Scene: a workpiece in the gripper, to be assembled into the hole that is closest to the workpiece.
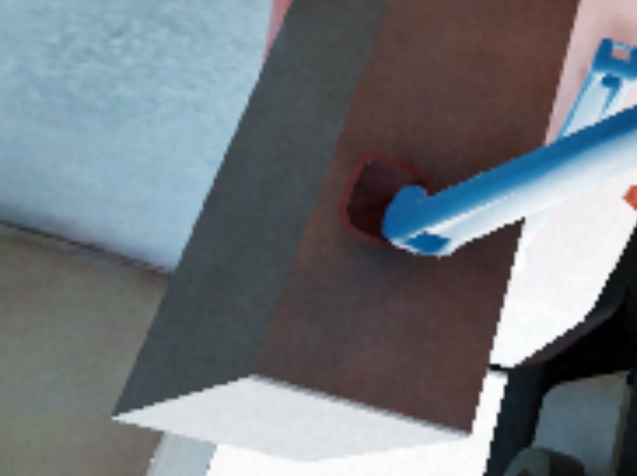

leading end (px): [409, 229]
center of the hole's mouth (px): [387, 202]
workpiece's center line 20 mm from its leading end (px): [503, 180]
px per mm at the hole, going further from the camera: 7.7
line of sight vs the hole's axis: 27.4 degrees
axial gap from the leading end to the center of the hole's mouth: 1 mm
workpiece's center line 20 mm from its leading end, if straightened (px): [491, 195]
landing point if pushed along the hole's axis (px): [404, 231]

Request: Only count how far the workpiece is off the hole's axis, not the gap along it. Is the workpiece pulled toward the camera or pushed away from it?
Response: pushed

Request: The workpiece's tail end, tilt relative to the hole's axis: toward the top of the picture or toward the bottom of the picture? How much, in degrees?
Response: 3.0 degrees up

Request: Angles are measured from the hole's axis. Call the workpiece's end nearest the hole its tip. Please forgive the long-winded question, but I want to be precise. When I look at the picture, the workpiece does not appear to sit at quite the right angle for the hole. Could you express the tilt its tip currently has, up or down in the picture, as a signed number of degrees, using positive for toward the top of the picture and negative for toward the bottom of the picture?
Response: -3.0°

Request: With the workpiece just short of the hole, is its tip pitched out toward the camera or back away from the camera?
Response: Out toward the camera

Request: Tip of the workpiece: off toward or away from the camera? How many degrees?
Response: Toward, 6.4°
